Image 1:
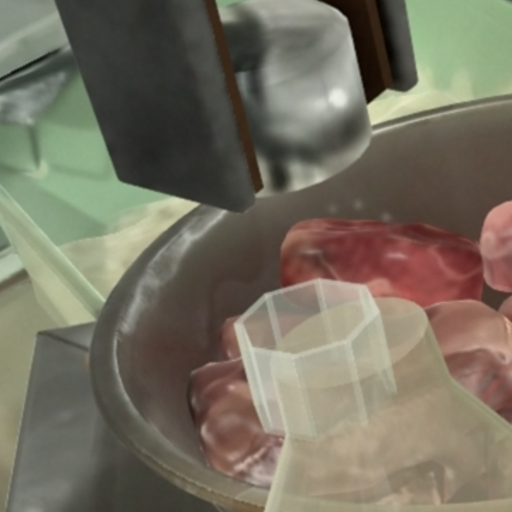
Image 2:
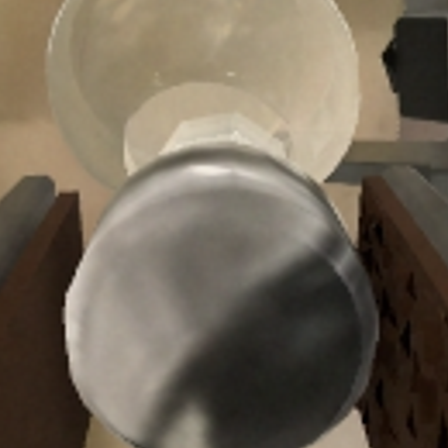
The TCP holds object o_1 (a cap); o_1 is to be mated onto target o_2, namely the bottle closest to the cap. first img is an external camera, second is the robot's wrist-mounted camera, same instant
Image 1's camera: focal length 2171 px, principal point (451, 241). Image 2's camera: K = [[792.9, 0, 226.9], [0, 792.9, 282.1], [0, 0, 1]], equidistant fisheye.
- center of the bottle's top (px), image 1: (305, 317)
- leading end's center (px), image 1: (278, 148)
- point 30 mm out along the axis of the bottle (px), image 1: (268, 158)
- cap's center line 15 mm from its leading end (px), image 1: (257, 63)
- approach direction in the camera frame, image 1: [0.16, 0.85, 0.50]
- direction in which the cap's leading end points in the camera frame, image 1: [0.18, 0.85, 0.50]
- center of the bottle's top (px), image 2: (220, 209)
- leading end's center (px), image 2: (220, 270)
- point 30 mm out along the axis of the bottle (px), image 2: (217, 288)
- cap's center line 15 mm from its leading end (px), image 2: (220, 329)
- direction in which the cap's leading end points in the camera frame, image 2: [-0.01, -0.40, 0.92]
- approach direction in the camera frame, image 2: [0.00, -0.40, 0.92]
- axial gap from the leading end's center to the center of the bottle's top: 32.7 mm
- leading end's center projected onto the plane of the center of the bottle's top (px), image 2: (222, 188)
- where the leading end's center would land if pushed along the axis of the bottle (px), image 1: (319, 323)
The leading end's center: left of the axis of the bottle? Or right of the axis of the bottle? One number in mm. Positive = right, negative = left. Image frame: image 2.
0.3
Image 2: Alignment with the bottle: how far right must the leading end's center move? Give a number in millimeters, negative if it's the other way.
-0.3
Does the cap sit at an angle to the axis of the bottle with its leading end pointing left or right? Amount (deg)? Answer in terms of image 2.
0.9 degrees left
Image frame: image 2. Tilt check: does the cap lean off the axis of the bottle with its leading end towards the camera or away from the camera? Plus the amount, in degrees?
0.1 degrees towards
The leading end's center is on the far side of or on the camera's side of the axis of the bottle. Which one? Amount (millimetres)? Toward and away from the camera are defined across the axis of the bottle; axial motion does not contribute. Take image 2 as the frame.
3.4 mm to the camera's side
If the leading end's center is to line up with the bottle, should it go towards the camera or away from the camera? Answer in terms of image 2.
away
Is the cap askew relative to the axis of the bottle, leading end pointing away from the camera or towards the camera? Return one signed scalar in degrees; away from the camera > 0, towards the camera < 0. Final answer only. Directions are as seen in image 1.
0.5
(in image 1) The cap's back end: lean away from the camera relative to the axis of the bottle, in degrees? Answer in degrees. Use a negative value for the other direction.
-0.5
